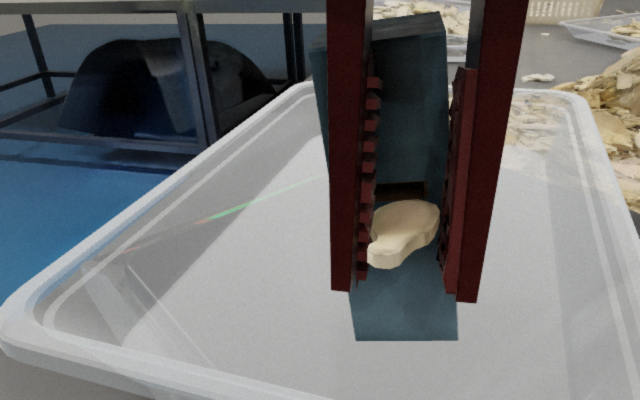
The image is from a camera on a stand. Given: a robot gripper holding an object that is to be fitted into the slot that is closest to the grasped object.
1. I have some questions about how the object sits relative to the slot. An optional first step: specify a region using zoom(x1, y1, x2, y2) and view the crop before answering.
zoom(310, 160, 520, 370)
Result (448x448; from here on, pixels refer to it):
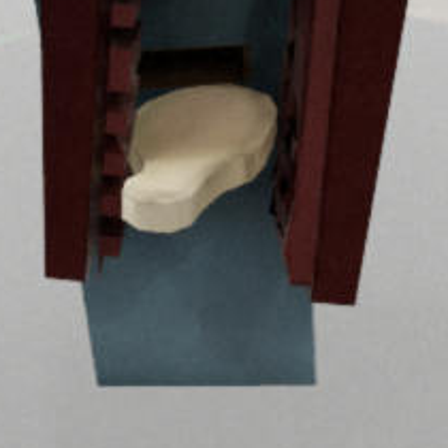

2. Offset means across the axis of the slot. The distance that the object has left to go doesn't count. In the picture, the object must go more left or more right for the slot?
More left

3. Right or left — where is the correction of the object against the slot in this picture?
Left

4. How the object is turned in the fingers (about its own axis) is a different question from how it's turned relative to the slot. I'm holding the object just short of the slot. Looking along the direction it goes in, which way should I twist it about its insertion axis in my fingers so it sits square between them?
Clockwise

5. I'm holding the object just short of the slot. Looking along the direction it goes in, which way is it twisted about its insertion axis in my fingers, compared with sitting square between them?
Counterclockwise

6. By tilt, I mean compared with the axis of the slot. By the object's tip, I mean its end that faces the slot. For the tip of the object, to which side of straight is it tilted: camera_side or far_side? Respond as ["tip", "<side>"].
["tip", "far_side"]

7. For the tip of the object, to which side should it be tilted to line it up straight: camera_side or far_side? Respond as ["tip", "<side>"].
["tip", "camera_side"]

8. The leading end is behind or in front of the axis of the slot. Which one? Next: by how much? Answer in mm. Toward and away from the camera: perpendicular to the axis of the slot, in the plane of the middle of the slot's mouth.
Behind, 2.0 mm

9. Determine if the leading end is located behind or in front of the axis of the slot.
Behind

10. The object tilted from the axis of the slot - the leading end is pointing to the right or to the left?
Right
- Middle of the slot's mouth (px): (167, 68)
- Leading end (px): (211, 95)
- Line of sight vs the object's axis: 19.3°
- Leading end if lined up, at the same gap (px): (166, 78)
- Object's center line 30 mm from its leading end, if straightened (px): (210, 252)
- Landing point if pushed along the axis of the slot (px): (211, 85)
